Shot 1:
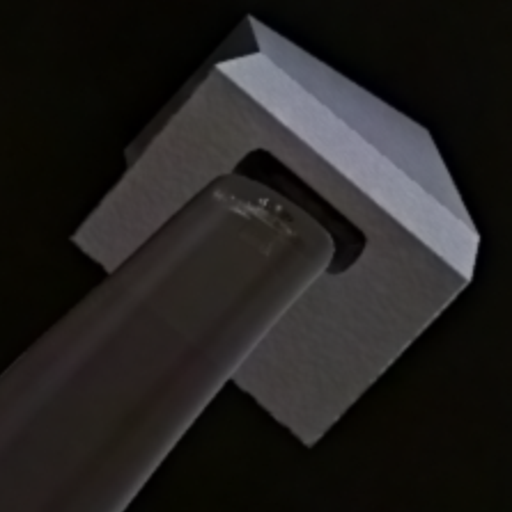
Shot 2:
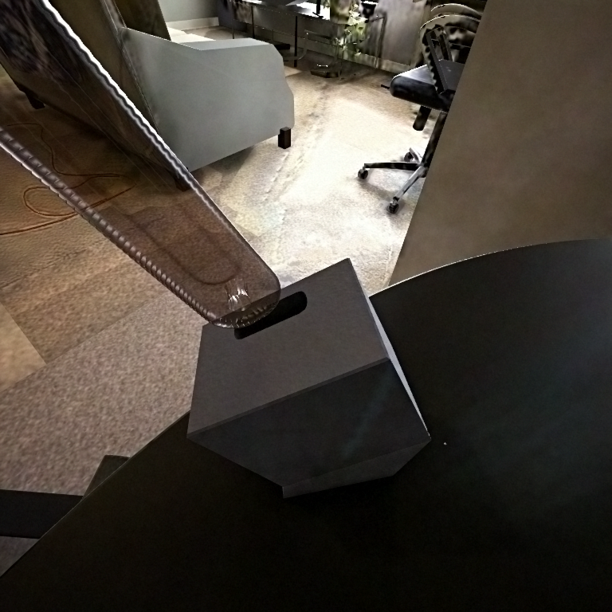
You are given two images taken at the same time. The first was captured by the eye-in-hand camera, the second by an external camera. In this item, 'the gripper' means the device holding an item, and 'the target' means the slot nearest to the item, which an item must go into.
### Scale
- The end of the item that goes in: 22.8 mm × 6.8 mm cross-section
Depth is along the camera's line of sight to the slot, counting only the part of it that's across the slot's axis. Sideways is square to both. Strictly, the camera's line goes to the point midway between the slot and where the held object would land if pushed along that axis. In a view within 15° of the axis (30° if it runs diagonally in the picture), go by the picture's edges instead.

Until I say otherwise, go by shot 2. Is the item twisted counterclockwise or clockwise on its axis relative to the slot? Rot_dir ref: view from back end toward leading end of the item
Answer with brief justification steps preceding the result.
Across its leading end, its midline runs from (239, 325) to (278, 303)
Matched to the slot, that would run from (239, 323) to (279, 305)
So it's rolled about 7° counterclockwise
Answer: counterclockwise

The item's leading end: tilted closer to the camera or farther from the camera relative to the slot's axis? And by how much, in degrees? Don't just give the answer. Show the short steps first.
If it were straight, the item would be seen about 53° from end-on
It's seen about 48° from end-on
Its back end leans 53 - 48 = 5° closer to the camera, so its leading end points farther from the camera
Answer: 5 deg farther

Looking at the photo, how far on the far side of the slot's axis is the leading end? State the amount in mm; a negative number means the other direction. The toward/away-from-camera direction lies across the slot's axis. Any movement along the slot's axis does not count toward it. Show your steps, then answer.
Leading end at (259, 314), slot at (269, 315)
Gap along the axis ≈ 3.1 mm
Pushed straight in, it lands at (264, 321)
Its miss has a component of 1.1 px closer to the camera
Scale that way ≈ 2.07 px/mm
Offset = 1.1 / 2.07 = 0.5 mm
Answer: -0.5

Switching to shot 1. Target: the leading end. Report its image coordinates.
(280, 213)

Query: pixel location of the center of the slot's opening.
(296, 211)

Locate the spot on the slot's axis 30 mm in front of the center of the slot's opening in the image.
(270, 237)

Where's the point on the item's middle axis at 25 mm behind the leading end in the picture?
(245, 247)

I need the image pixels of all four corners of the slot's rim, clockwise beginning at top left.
(256, 140), (374, 241), (336, 282), (220, 183)

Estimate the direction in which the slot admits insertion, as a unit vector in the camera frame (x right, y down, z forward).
[0.32, -0.21, 0.92]

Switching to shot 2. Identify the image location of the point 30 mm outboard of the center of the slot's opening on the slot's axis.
(205, 240)

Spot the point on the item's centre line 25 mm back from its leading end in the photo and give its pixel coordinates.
(203, 259)

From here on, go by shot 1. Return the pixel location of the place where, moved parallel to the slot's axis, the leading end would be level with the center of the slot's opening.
(282, 211)
